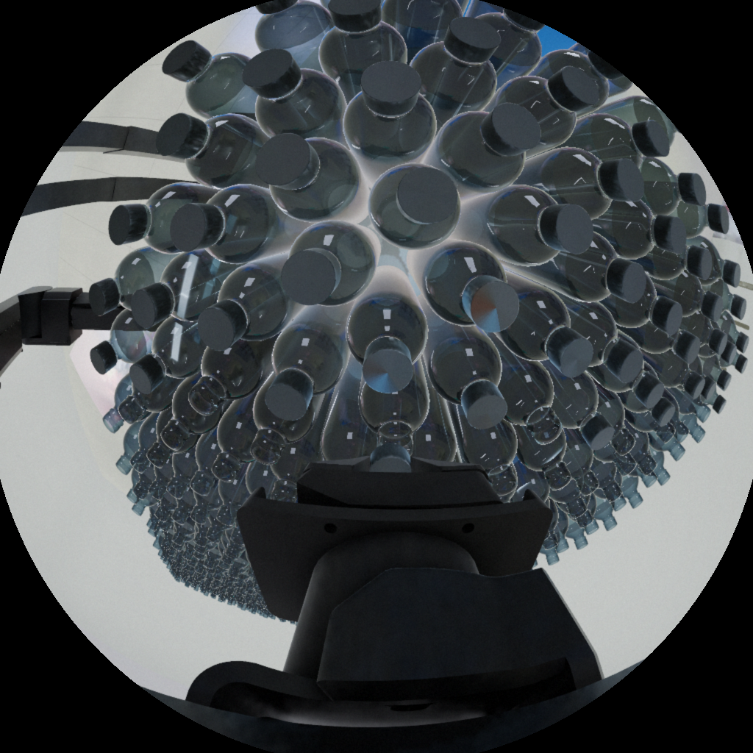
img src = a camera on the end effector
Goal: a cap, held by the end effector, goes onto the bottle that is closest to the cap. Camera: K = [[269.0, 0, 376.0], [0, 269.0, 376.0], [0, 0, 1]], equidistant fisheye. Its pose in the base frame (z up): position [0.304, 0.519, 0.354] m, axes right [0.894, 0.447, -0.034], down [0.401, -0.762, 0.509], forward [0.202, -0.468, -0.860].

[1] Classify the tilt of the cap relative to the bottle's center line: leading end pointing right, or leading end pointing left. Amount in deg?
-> Left, 1°

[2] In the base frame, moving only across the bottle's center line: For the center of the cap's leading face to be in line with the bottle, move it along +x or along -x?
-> +x

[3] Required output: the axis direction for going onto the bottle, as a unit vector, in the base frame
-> [0.00, 0.00, -1.00]

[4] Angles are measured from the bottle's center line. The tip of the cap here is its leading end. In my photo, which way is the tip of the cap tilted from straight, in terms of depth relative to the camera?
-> Away from the camera

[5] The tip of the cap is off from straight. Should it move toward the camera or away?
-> toward

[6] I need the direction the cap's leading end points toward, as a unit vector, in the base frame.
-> [0.10, -0.21, -0.97]

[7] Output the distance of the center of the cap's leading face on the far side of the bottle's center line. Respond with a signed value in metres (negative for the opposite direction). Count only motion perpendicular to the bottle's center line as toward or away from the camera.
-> 0.0040

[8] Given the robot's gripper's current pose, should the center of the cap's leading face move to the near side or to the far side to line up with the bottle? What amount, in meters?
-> Near side, 0.0040 m

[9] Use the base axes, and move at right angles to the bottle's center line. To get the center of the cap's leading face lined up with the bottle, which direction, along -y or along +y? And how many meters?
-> +y, 0.0054 m

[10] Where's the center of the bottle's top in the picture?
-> (395, 451)

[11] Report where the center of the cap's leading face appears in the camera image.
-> (390, 460)

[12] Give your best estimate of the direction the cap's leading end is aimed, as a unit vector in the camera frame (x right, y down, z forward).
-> [0.03, -0.29, 0.96]

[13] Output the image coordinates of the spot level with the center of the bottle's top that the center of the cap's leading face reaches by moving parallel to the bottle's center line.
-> (390, 455)
